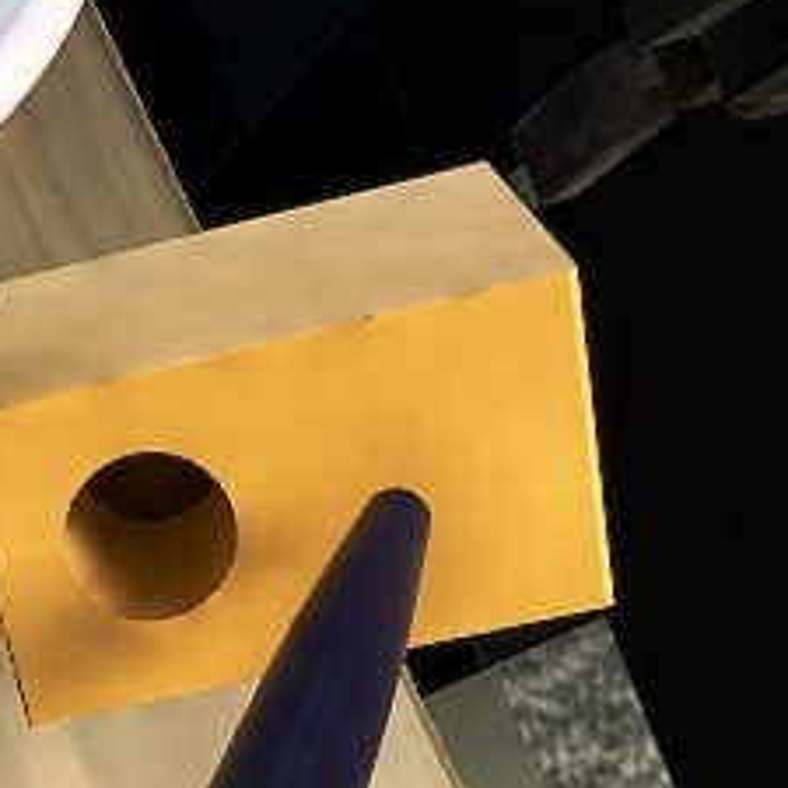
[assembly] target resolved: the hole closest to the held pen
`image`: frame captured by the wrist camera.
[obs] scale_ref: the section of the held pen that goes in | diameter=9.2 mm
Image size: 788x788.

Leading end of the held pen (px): [397, 518]
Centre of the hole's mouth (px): [150, 538]
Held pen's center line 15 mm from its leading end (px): [349, 637]
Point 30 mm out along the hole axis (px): [149, 681]
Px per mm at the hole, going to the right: 12.7
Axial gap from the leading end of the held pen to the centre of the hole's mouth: 7 mm
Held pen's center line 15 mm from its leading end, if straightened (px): [419, 586]
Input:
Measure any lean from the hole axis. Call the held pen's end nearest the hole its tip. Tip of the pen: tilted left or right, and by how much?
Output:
Right by 20°
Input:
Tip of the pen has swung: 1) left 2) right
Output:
2
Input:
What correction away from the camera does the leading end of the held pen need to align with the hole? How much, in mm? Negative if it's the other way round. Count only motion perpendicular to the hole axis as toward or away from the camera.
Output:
0
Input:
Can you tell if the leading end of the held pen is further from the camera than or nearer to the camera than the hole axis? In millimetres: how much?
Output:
0 mm
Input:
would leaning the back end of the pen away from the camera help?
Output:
no
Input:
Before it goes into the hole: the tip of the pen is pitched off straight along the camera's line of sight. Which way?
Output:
Toward the lens
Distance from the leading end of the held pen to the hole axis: 19 mm
